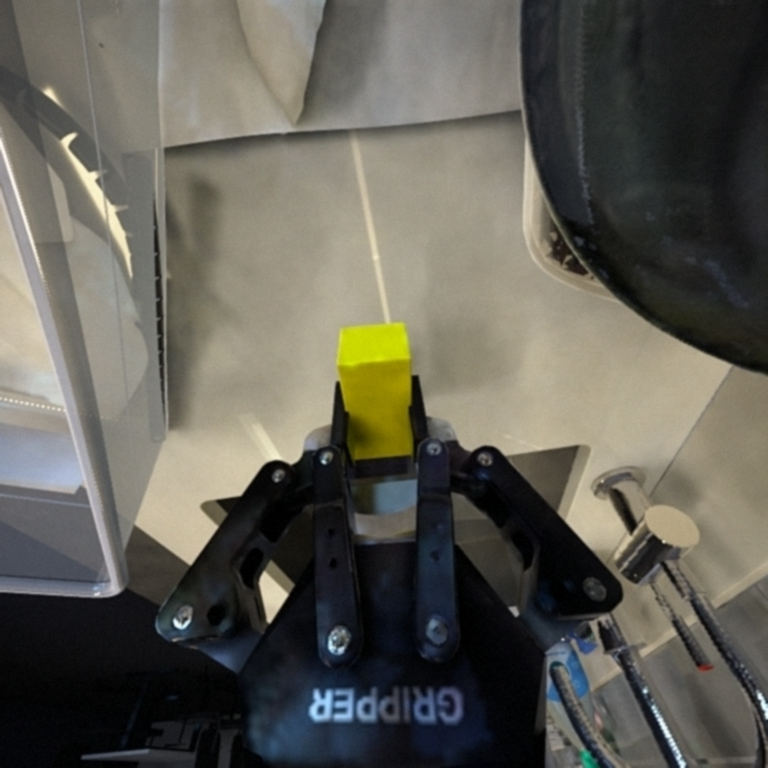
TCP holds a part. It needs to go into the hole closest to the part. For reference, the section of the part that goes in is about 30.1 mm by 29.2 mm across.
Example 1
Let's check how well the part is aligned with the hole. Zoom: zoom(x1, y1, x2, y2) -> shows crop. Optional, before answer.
zoom(290, 250, 540, 500)
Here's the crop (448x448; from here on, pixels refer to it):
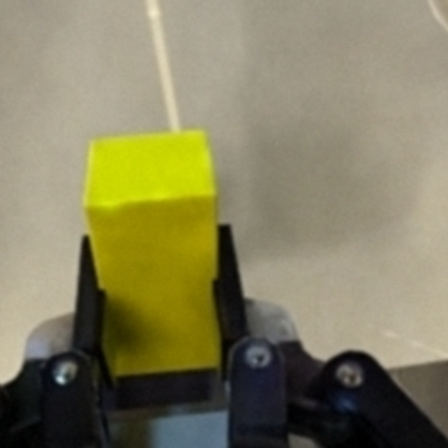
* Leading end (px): (165, 334)
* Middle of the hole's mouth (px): (157, 363)
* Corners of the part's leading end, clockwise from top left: (116, 304), (208, 296), (220, 367), (116, 377)
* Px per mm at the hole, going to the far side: 2.7
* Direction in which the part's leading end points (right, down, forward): [0.07, 0.77, 0.64]
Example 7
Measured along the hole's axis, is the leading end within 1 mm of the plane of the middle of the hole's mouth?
No
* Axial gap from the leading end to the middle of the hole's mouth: 4 mm
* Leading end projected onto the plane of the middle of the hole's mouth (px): (166, 343)
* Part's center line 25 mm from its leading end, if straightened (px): (158, 273)
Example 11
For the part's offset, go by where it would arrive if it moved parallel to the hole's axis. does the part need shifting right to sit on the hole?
no
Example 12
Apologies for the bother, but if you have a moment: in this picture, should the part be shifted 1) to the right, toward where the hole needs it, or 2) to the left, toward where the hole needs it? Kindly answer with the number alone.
2
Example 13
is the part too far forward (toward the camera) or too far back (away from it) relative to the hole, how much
too far back, 7 mm
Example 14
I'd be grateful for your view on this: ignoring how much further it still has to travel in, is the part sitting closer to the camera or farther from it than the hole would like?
farther
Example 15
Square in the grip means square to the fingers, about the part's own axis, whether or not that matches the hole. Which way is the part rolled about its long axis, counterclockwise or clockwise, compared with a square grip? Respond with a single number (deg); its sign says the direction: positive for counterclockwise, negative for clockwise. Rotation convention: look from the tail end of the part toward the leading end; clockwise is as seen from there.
1
